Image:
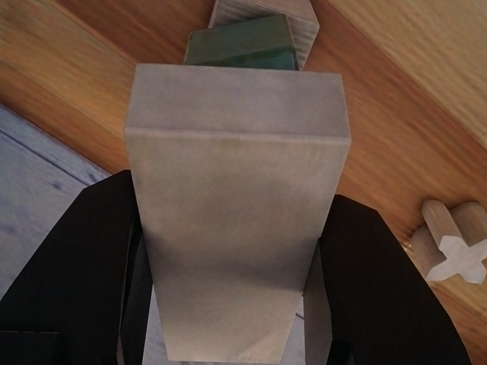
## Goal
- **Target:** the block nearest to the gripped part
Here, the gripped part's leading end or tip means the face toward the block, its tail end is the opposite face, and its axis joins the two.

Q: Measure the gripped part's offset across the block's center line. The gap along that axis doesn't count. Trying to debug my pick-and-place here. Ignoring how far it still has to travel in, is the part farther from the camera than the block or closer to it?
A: Farther

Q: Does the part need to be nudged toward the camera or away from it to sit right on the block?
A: Toward it

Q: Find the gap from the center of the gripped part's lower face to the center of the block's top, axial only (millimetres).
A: 35.3

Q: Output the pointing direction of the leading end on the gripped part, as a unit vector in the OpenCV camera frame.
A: [0.01, -0.80, 0.60]

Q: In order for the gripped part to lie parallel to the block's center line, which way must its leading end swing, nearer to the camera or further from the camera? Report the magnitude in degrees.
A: 19° further

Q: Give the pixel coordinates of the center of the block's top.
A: [248, 112]

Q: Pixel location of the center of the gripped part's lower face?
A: [230, 229]

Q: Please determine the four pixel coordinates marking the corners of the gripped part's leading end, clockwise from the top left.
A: [136, 59], [341, 70], [278, 315], [172, 311]

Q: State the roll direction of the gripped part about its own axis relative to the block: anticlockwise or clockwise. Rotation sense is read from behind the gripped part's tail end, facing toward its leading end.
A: clockwise

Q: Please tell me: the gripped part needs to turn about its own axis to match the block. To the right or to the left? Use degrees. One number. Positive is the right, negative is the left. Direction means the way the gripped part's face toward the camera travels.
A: -15

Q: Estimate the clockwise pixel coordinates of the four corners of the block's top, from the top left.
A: [178, 68], [296, 45], [313, 151], [207, 170]

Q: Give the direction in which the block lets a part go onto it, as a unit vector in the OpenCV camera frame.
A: [-0.01, -0.56, 0.83]

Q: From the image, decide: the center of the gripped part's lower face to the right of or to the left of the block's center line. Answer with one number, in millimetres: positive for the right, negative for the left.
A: -4.3

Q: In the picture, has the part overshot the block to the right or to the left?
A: It has overshot to the left.
